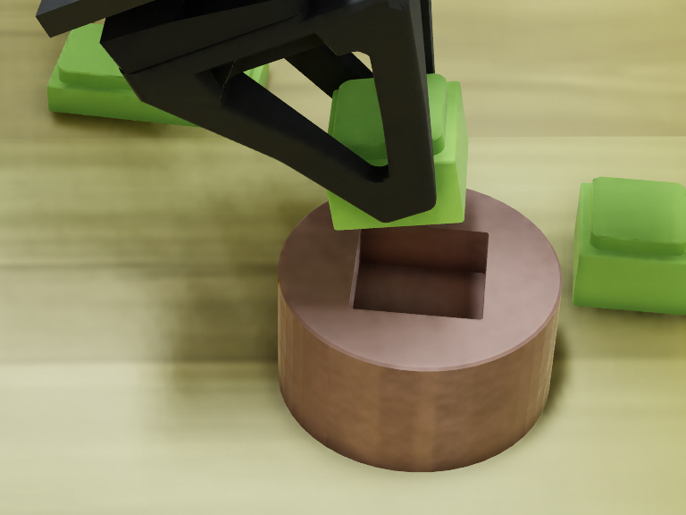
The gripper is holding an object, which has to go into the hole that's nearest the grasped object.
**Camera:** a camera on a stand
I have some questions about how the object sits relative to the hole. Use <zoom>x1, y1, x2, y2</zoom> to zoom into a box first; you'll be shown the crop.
<zoom>240, 70, 620, 450</zoom>
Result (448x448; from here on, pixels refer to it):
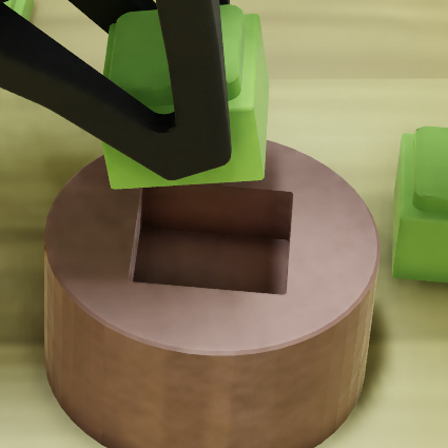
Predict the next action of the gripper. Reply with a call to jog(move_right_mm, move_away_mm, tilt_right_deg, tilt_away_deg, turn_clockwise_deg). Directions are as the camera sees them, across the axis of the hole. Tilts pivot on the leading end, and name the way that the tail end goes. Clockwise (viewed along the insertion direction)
jog(5.7, -0.3, 10, 1, 1)
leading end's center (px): (191, 135)
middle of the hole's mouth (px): (212, 235)
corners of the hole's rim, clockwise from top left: (142, 179), (293, 191), (286, 295), (127, 281)
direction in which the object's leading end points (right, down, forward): [0.15, 0.74, 0.65]
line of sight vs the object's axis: 51 degrees
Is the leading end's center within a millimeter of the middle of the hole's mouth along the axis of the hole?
no
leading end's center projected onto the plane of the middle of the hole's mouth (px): (186, 233)
